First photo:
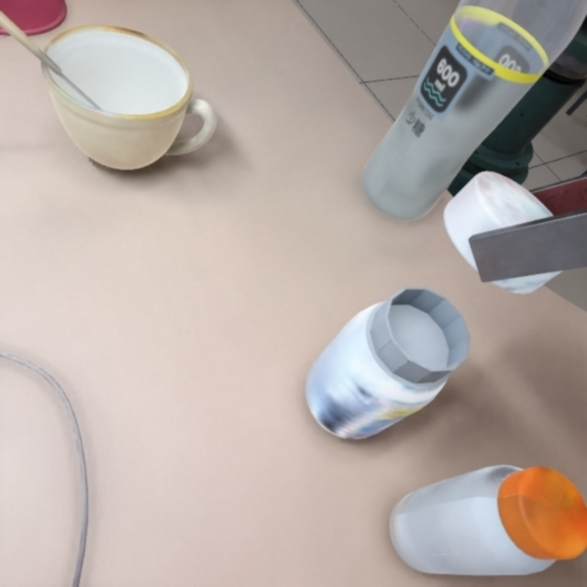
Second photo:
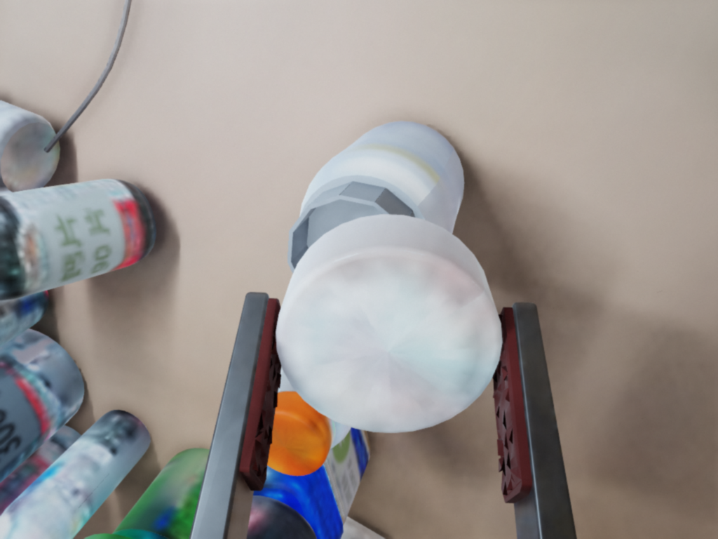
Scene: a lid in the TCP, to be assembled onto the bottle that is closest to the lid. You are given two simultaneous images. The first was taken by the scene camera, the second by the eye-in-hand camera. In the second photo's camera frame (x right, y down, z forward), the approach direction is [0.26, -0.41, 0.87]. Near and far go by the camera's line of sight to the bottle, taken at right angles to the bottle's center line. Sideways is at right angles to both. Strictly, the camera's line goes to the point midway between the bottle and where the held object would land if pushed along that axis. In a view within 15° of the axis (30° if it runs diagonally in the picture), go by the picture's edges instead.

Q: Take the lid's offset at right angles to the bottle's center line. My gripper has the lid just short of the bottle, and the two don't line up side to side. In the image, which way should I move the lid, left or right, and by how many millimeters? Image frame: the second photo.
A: Left, 16.3 mm
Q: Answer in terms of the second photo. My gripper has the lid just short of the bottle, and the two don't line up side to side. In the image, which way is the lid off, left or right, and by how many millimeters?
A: Right, 16.3 mm
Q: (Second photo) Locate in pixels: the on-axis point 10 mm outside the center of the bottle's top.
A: [340, 273]
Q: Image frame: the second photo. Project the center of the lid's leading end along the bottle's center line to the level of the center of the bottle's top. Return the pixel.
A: [414, 246]
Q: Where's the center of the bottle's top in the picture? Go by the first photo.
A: [428, 327]
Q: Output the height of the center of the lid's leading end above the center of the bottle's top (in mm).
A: 40.0 mm
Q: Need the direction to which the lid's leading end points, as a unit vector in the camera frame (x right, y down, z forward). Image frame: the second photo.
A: [0.05, -0.47, 0.88]
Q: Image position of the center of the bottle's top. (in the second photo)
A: [349, 260]
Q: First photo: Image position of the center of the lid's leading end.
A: [489, 246]
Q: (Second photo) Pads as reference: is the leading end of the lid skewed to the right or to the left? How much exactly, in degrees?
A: Left, 0.5°
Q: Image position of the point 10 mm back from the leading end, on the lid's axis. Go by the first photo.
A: [507, 231]
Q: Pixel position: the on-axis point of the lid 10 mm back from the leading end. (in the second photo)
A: [387, 326]
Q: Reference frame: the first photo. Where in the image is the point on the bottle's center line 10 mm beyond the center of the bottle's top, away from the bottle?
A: [440, 317]
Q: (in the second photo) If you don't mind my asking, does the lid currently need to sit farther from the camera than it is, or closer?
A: farther
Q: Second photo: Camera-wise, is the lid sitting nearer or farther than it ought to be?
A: nearer
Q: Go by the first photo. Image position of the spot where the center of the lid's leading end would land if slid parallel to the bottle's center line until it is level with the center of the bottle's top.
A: [438, 292]
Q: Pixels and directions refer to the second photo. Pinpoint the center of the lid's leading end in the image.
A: [387, 305]
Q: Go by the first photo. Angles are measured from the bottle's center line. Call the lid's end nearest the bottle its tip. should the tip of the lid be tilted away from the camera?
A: yes
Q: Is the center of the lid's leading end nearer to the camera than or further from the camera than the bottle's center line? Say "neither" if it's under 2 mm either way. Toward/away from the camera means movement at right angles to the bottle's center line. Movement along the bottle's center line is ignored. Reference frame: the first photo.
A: Further
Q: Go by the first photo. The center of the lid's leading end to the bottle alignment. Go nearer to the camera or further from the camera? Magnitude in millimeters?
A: Nearer, 21.2 mm
